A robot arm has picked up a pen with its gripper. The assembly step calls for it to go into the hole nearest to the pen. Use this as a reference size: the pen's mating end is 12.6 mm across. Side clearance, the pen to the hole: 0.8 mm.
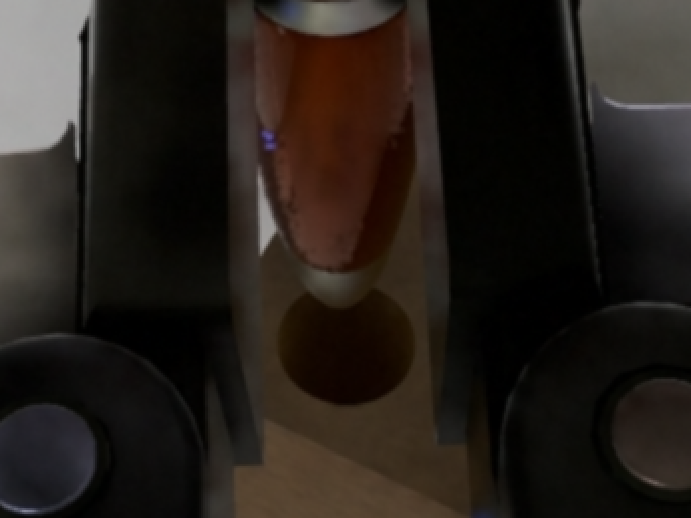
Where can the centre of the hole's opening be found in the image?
[346, 342]

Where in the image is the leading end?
[339, 290]

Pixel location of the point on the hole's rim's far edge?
[346, 281]

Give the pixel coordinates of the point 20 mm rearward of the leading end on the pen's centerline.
[336, 192]

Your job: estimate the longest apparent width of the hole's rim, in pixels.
139

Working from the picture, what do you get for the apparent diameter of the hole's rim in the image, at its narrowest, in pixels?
122

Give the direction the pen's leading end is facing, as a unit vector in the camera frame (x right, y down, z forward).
[0.04, 0.51, 0.86]

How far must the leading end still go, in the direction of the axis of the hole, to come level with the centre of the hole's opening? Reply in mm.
17.2 mm

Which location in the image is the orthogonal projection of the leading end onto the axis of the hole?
[347, 254]

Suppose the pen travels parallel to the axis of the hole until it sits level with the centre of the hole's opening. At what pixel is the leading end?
[339, 377]

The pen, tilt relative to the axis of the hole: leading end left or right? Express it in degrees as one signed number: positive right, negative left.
1

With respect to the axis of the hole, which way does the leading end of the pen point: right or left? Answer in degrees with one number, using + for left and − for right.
-1

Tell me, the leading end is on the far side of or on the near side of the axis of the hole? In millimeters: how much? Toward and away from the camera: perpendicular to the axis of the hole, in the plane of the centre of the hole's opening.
3.9 mm to the near side

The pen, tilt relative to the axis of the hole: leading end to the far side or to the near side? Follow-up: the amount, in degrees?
7 degrees to the far side

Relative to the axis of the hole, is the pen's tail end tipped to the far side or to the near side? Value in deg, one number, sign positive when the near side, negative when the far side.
7
